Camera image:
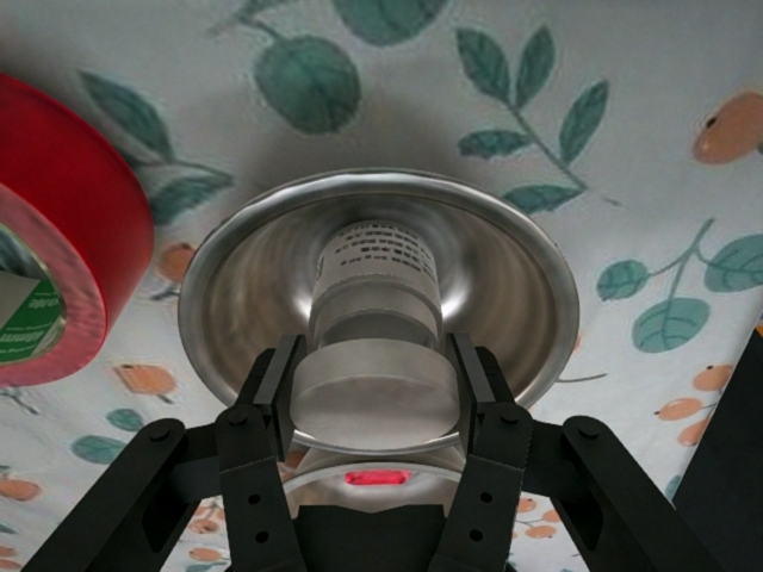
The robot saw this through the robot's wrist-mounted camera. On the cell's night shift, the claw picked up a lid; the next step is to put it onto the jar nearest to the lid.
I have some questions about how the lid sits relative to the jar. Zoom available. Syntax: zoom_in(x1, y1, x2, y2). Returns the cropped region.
zoom_in(230, 250, 480, 500)
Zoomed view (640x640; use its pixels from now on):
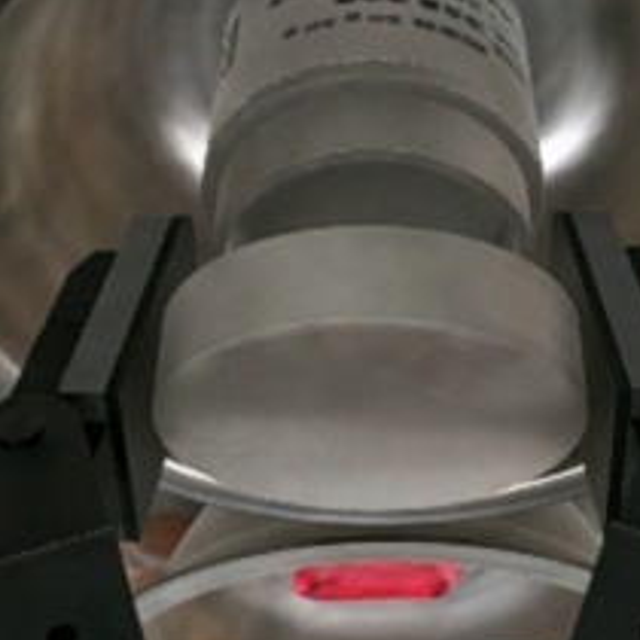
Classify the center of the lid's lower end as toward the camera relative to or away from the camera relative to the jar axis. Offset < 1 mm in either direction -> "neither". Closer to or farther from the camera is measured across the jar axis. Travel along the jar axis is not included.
Toward
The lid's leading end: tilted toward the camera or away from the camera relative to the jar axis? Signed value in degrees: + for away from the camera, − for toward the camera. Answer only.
-11
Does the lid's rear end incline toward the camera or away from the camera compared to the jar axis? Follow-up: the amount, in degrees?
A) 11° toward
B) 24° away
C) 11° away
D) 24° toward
C
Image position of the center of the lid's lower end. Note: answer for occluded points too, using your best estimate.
(371, 337)
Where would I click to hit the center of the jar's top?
(372, 269)
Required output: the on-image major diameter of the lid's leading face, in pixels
415
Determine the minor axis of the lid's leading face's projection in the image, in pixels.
201
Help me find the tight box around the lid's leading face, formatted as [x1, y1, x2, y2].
[163, 224, 578, 425]
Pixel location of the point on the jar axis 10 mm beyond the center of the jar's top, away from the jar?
(372, 328)
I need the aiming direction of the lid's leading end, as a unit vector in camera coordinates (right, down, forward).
[0.00, -0.78, 0.63]
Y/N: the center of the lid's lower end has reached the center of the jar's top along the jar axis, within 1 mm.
No
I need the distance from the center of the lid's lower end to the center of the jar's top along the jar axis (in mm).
12.9
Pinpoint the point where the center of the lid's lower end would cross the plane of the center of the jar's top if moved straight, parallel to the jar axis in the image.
(371, 259)
